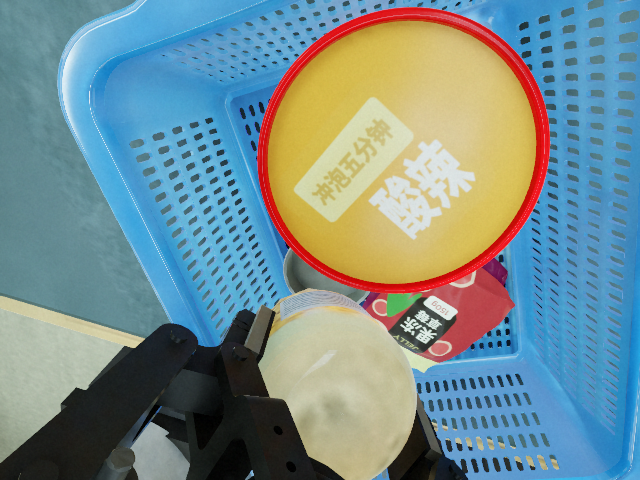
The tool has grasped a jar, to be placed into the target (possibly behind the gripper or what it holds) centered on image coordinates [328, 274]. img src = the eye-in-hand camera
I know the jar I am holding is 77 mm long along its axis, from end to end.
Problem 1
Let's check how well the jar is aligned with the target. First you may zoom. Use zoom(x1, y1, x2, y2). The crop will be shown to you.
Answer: zoom(170, 90, 560, 480)
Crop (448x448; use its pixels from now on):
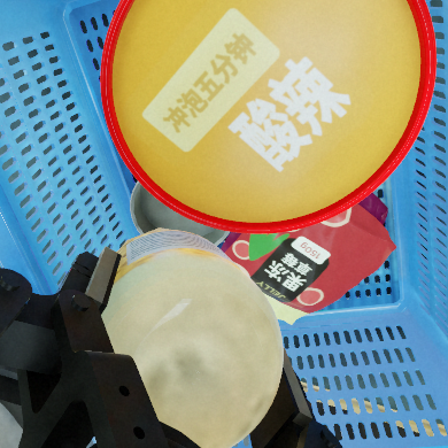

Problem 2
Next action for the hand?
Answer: Swing the jar's back end 10° to the left and 25° further from the camera, pivoting on its leading end. Then guide it straight in.
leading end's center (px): (165, 292)
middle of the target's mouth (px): (181, 211)
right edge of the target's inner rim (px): (230, 222)
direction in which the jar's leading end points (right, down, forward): [-0.12, -0.04, 0.99]
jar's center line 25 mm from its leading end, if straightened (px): (156, 331)
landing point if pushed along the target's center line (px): (182, 211)
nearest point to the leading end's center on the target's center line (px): (164, 292)
